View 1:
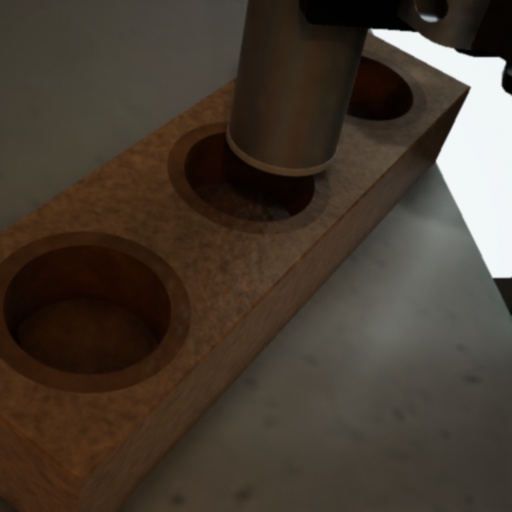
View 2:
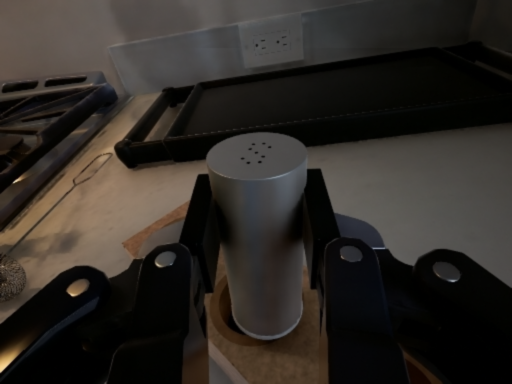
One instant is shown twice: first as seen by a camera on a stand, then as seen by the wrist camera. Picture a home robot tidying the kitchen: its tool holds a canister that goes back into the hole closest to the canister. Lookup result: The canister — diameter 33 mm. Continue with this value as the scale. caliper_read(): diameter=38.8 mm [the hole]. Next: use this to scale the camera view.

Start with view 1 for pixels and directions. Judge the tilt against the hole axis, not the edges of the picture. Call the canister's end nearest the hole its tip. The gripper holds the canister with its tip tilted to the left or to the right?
The tip is tilted to the right.
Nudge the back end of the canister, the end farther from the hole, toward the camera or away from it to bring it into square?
Toward the camera
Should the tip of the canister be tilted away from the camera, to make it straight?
Yes
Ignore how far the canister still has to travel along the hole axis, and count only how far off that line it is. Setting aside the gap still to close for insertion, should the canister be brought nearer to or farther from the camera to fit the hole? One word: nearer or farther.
nearer
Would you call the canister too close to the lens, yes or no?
No
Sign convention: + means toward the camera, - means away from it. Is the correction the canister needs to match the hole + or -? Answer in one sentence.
The correction is +.
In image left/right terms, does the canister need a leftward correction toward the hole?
Yes
